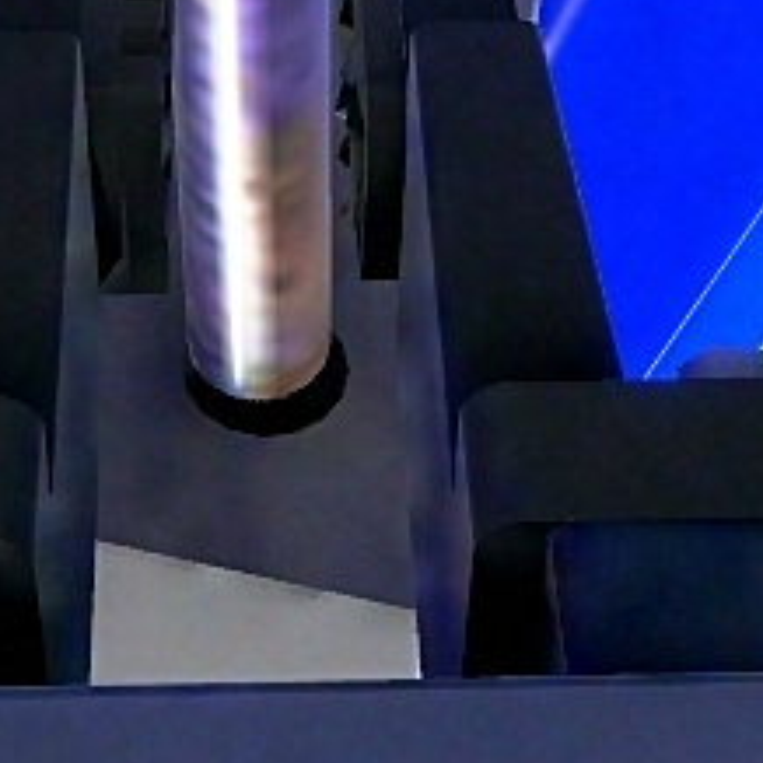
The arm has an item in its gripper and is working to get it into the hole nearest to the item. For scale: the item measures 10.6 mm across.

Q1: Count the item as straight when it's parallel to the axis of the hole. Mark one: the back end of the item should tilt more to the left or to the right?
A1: right
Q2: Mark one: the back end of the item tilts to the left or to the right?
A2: left
